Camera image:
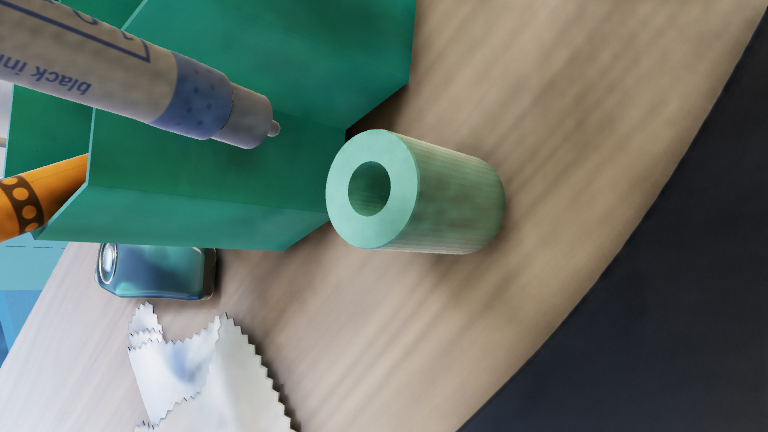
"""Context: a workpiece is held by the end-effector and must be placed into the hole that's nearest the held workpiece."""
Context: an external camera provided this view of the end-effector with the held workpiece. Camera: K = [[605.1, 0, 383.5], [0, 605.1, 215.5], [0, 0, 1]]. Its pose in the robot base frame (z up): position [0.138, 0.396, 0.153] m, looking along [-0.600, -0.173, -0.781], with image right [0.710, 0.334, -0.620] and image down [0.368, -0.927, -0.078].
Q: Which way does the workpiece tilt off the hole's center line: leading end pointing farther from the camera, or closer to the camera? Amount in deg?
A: farther, 2°
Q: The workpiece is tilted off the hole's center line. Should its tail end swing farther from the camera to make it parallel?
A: yes
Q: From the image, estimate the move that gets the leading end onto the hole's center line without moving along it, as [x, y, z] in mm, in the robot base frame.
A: [-2.2, -8.7, 0.0]
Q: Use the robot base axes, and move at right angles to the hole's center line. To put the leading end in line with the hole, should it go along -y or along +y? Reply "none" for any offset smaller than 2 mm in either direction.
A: -y
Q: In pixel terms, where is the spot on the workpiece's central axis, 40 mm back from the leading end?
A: (70, 55)
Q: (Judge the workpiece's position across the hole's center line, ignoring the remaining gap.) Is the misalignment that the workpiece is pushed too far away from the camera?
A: No
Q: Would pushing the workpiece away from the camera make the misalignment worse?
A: No
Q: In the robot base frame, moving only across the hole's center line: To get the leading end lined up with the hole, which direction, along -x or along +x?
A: -x
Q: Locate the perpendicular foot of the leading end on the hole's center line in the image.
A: (257, 169)
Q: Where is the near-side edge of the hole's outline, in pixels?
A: (390, 193)
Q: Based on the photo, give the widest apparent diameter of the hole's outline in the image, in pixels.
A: 56 px
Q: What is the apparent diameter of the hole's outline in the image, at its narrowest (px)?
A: 42 px
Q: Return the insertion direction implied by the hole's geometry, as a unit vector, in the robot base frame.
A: [0.00, 0.00, -1.00]
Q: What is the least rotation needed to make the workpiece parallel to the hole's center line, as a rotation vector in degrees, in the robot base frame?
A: [5, -1, 0]
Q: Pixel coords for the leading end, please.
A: (277, 130)
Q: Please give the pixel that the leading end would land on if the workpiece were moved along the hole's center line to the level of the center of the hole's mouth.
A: (387, 157)
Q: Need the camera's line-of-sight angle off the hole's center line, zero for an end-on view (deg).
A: 40°
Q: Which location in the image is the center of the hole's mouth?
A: (368, 188)
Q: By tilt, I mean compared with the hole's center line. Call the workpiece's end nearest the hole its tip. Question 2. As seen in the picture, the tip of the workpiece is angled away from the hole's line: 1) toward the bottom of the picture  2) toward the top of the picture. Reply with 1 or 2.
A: 1
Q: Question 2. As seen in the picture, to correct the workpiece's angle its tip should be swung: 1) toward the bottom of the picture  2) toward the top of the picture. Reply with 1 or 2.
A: 2
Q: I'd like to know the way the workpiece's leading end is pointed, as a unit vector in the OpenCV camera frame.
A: [0.57, 0.15, 0.81]
